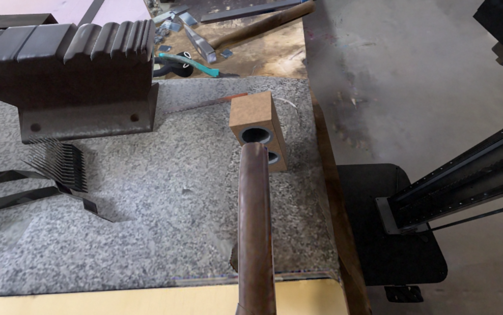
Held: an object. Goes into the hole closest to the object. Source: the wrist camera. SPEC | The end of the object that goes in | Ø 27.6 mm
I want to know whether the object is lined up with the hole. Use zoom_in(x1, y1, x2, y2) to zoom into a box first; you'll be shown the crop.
zoom_in(170, 100, 350, 280)
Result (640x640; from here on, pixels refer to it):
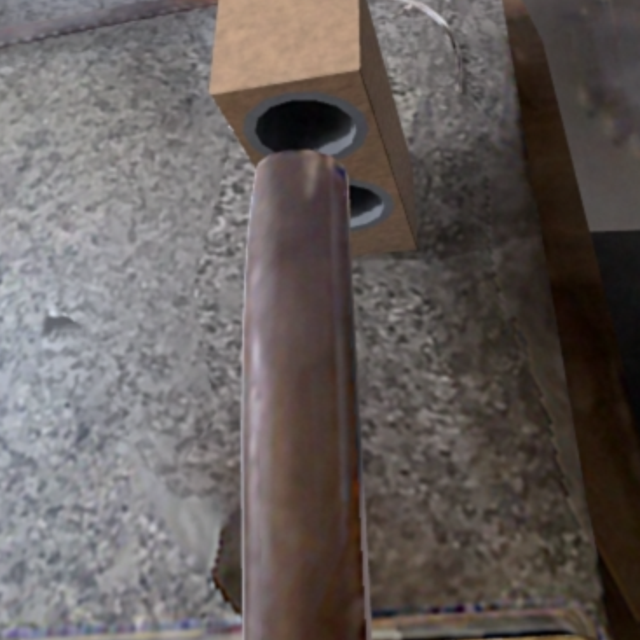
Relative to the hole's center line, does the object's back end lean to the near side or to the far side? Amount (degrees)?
0.2° to the far side
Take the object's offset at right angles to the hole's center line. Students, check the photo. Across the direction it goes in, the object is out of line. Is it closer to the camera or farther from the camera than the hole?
Closer
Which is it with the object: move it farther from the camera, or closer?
Move it farther from the camera, 1.3 mm.
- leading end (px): x=301, y=173
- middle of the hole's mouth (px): x=305, y=131
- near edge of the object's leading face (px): x=301, y=147
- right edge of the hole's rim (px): x=356, y=132
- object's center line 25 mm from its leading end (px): x=299, y=255
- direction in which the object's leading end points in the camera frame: [0.02, -0.87, 0.50]
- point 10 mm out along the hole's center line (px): x=304, y=160
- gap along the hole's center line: 15.5 mm
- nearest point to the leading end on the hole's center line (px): x=304, y=176
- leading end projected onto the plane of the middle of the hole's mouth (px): x=302, y=128
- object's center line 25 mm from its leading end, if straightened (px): x=299, y=255
